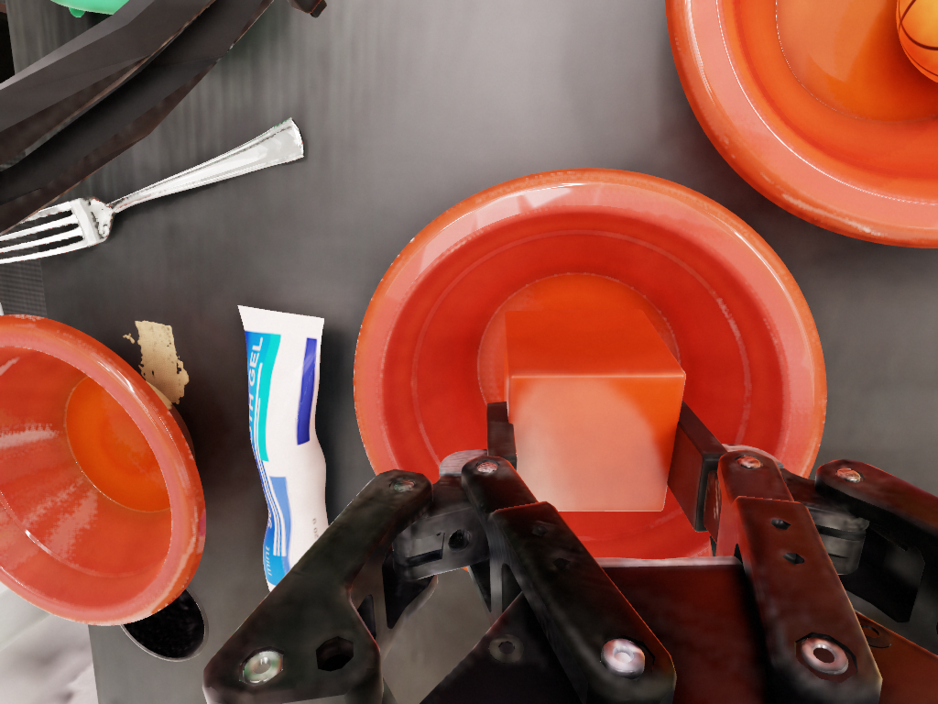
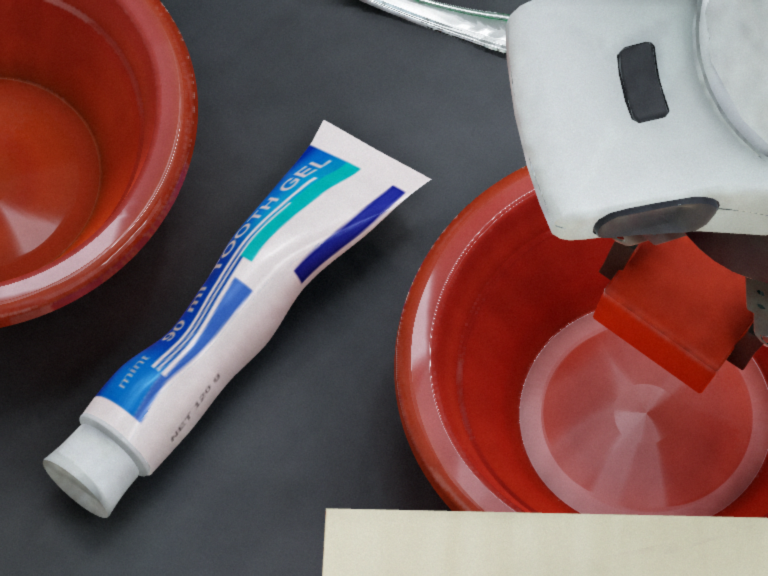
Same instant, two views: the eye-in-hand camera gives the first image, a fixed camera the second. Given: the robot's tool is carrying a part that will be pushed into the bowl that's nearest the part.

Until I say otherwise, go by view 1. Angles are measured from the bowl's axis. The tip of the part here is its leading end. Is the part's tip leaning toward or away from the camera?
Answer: It's leaning toward the camera.

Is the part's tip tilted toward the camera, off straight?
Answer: Yes.

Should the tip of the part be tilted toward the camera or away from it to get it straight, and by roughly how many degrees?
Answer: Away from the camera, 9°

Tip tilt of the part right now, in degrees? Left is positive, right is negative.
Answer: +13°

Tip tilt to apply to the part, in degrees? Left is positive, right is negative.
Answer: -13°

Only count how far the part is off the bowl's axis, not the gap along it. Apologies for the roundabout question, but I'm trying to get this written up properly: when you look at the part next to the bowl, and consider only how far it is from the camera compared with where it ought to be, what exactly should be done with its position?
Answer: Move it farther from the camera

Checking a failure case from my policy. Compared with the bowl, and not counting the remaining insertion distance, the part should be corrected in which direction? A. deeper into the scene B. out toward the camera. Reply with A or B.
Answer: A

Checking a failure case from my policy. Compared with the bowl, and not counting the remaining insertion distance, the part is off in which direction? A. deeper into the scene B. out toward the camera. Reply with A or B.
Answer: B
